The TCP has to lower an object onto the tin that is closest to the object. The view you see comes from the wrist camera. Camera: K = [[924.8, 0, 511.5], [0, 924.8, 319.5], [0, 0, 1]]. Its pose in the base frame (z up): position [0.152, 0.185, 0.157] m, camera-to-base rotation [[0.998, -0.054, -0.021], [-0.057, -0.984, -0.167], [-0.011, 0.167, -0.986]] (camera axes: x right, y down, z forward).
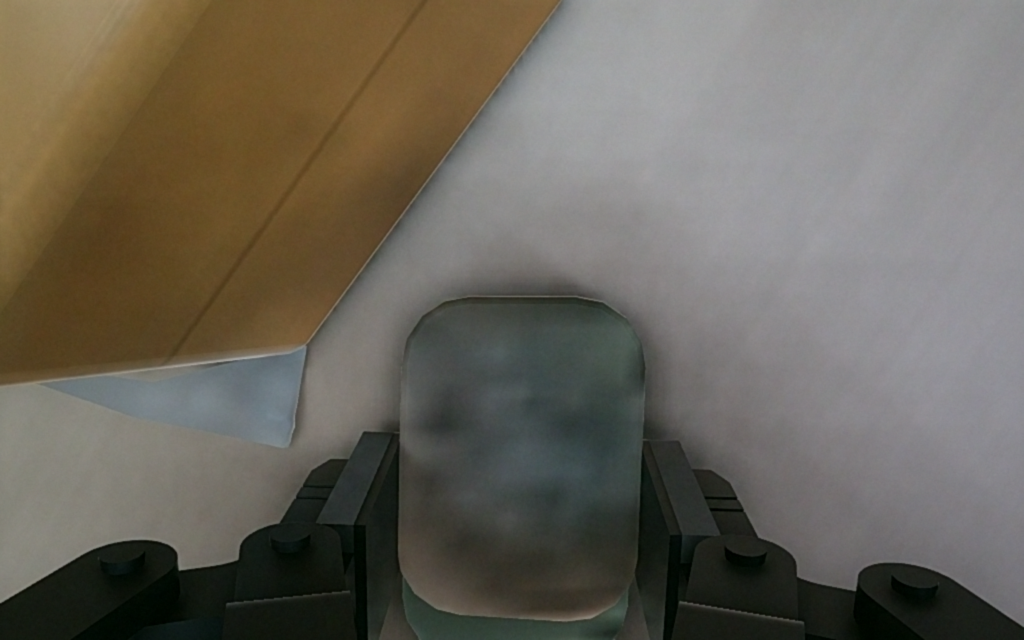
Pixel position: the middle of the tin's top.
[516, 520]
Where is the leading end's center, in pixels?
[519, 456]
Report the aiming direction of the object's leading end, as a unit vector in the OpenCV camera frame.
[0.02, -0.11, 0.99]
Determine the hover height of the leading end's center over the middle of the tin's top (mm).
4.1 mm
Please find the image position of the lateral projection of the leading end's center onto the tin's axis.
[516, 529]
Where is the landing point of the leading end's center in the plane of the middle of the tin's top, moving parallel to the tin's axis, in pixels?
[519, 448]
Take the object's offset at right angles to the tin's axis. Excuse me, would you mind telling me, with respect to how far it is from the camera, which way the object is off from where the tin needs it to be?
Too near the camera
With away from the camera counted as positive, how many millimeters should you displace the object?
12.8 mm
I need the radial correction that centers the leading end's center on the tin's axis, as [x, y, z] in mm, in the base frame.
[-1.2, -12.7, 0.0]
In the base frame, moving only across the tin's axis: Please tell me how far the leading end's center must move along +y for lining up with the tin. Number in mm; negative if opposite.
-12.7
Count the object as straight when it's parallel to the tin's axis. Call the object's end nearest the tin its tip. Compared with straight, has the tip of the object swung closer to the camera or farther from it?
farther
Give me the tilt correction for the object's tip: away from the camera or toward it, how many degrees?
Toward the camera, 3°
